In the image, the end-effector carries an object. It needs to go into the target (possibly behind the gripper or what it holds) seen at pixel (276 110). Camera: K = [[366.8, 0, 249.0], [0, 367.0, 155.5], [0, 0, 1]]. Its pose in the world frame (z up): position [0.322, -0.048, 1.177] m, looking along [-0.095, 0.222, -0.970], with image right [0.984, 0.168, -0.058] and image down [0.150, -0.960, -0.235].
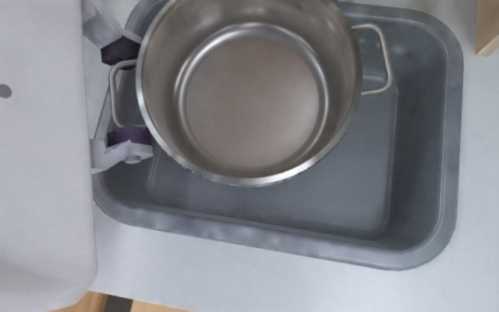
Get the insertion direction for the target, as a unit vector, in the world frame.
[0.00, 0.00, -1.00]
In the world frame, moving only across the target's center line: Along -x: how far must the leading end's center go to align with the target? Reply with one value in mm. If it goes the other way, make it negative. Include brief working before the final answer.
Move right ≈ 16.4 mm, along [0.98, 0.21, 0.00]
Move to the far side ≈ -5.3 mm, along [-0.21, 0.98, 0.00]
x: 16.4 × 0.98 + -5.3 × -0.21 = 17.2 mm
Answer: -17.2
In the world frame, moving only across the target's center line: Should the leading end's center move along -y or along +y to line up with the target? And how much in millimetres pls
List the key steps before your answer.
Move right ≈ 16.4 mm, along [0.98, 0.21, 0.00]
Move to the far side ≈ -5.3 mm, along [-0.21, 0.98, 0.00]
y: 16.4 × 0.21 + -5.3 × 0.98 = -1.8 mm
Answer: -y, 1.8 mm
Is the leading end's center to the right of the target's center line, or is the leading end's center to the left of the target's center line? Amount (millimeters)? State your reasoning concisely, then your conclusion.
Leading end at [251, 102], target at [276, 110]
Gap along the axis ≈ 4.5 mm
Pushed straight in, it lands at [252, 104]
Its miss has a component of 23.9 px left
Scale that way ≈ 1.45 px/mm
Offset = 23.9 / 1.45 = 16.5 mm
Answer: left, 16.5 mm
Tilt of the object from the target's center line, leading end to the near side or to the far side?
far side
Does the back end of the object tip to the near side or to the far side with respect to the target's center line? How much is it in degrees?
near side, 5°
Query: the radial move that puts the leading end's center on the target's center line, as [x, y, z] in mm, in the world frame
[17.2, -1.8, 0.0]
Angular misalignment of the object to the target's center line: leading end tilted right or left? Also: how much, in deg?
0°
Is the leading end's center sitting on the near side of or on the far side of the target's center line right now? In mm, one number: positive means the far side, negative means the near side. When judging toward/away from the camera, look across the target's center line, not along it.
+5.3
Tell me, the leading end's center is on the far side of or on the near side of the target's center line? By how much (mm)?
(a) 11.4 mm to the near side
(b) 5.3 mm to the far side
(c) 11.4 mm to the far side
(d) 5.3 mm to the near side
b
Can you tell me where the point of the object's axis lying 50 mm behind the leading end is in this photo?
[247, 74]
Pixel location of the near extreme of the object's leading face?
[255, 177]
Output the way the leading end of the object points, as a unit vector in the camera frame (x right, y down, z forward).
[0.05, 0.15, 0.99]
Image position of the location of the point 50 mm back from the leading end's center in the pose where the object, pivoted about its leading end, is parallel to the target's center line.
[247, 67]
